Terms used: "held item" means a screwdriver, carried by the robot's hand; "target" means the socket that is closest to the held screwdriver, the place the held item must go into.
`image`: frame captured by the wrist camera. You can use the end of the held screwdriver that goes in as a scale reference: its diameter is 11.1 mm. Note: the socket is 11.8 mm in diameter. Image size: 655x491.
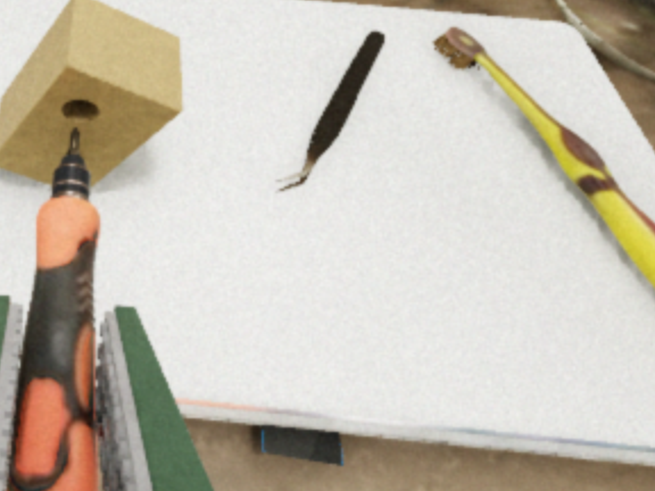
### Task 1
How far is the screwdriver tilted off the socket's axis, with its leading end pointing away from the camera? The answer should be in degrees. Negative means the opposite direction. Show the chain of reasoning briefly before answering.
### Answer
If it were straight, the screwdriver would be seen about 54° from end-on
It's seen about 50° from end-on
Its back end leans 54 - 50 = 4° toward the camera, so its leading end points away from the camera
Answer: 4
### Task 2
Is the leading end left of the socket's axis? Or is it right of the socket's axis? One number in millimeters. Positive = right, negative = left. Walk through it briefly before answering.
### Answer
Leading end at [75, 127], socket at [80, 111]
Gap along the axis ≈ 3.4 mm
Pushed straight in, it lands at [76, 119]
Its miss has a component of 3.3 px left
Scale that way ≈ 3.16 px/mm
Offset = 3.3 / 3.16 = 1.0 mm
Answer: -1.0
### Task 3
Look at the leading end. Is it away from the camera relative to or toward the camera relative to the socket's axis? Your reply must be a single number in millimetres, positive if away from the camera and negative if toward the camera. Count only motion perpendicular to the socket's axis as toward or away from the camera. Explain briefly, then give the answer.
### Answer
Leading end at [75, 127], socket at [80, 111]
Gap along the axis ≈ 3.4 mm
Pushed straight in, it lands at [76, 119]
Its miss has a component of 8.2 px away from the camera
Scale that way ≈ 1.89 px/mm
Offset = 8.2 / 1.89 = 4.3 mm
Answer: 4.3
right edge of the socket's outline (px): [99, 113]
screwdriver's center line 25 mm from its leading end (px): [70, 194]
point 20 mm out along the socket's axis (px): [75, 165]
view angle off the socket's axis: 53°
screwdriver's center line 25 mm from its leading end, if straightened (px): [68, 197]
